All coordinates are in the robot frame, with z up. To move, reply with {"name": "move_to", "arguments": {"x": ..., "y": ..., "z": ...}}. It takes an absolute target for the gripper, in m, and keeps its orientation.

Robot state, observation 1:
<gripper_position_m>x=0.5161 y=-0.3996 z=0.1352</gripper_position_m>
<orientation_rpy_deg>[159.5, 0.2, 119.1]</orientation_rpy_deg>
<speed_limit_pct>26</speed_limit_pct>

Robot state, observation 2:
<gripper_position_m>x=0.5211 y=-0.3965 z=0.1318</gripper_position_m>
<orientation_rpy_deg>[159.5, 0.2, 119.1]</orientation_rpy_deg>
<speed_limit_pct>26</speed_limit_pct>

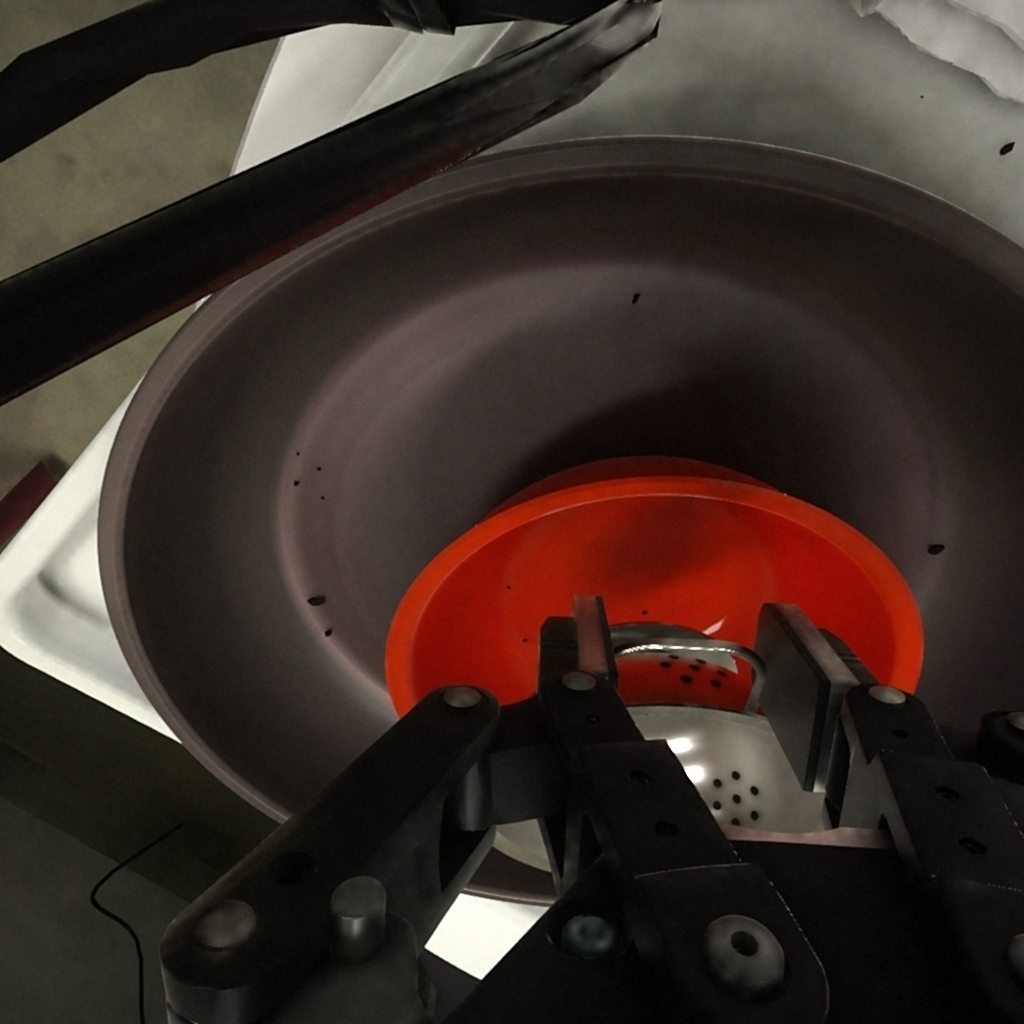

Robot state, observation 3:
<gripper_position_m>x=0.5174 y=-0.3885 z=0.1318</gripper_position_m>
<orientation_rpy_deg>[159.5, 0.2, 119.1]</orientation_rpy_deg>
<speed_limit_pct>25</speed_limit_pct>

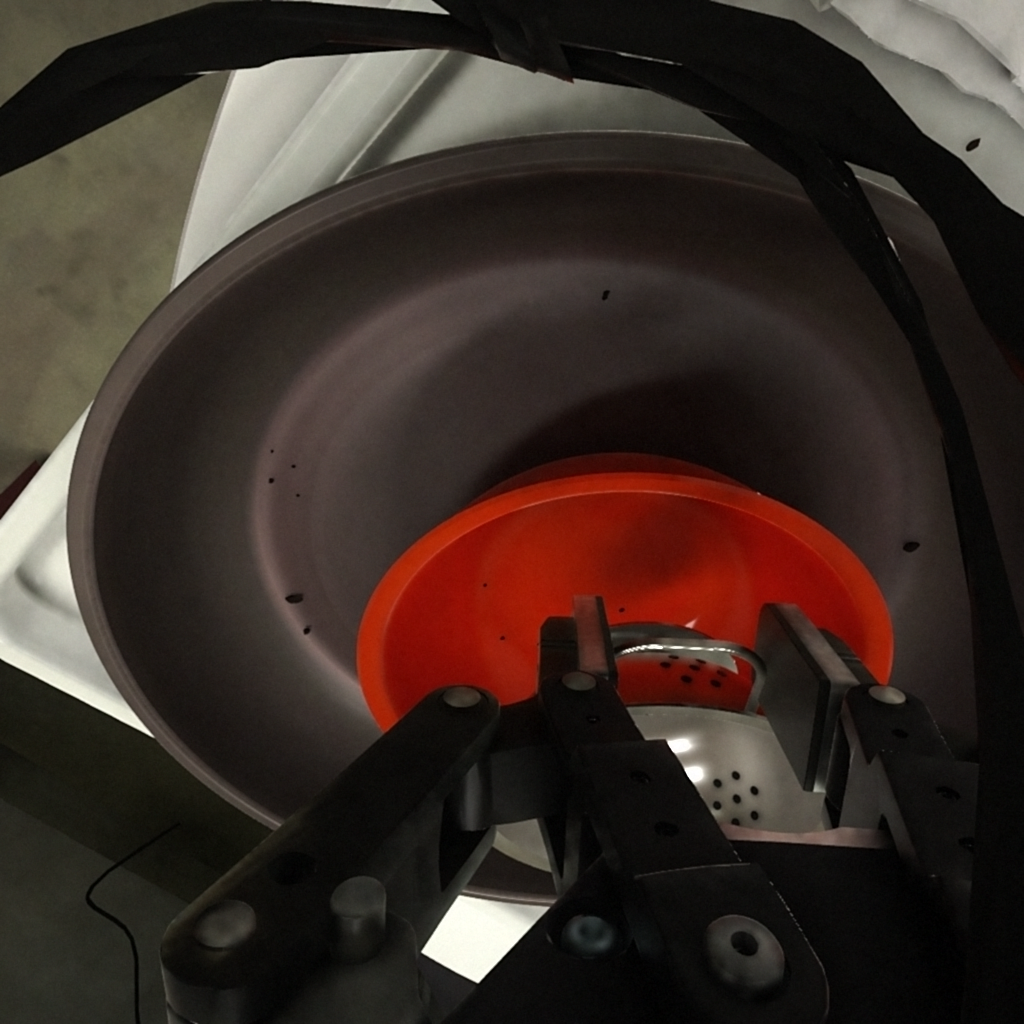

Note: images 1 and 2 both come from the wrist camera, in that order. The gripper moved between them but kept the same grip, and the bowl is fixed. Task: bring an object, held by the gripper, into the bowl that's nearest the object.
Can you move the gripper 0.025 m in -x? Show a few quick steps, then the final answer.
Now at x=0.5174 y=-0.3885 z=0.1318
Move by x=-0.0250 y=0.0000 z=0.0000
x: 0.5174 - 0.0250 = 0.4924
y: -0.3885 + 0.0000 = -0.3885
z: 0.1318 + 0.0000 = 0.1318
Final answer: {"name": "move_to", "arguments": {"x": 0.4924, "y": -0.3885, "z": 0.1318}}
